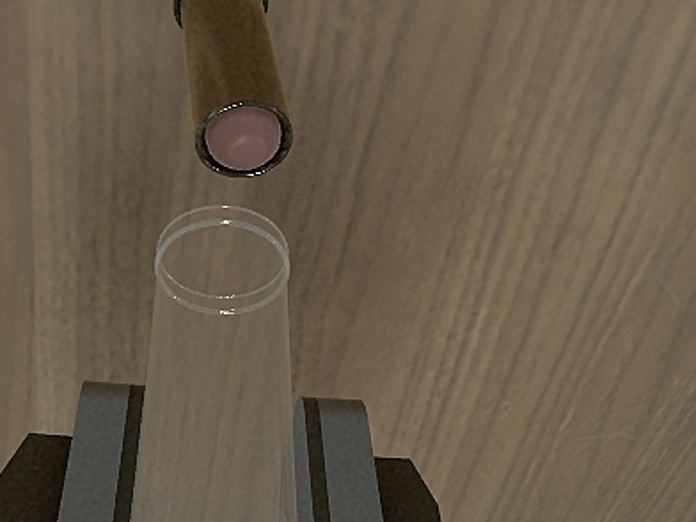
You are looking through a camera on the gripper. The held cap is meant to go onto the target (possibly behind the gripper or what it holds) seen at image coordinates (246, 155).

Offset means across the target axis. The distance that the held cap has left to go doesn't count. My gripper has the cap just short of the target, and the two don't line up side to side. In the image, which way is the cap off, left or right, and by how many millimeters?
Left, 5.4 mm

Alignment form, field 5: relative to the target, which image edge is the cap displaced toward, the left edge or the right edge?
Left edge

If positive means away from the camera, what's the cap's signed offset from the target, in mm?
+3.5 mm

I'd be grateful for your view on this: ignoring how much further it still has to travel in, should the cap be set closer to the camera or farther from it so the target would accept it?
closer

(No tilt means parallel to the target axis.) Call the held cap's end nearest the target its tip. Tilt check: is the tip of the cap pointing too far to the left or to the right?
right

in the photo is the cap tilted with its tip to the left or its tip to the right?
right

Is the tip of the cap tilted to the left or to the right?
The tip is tilted to the right.
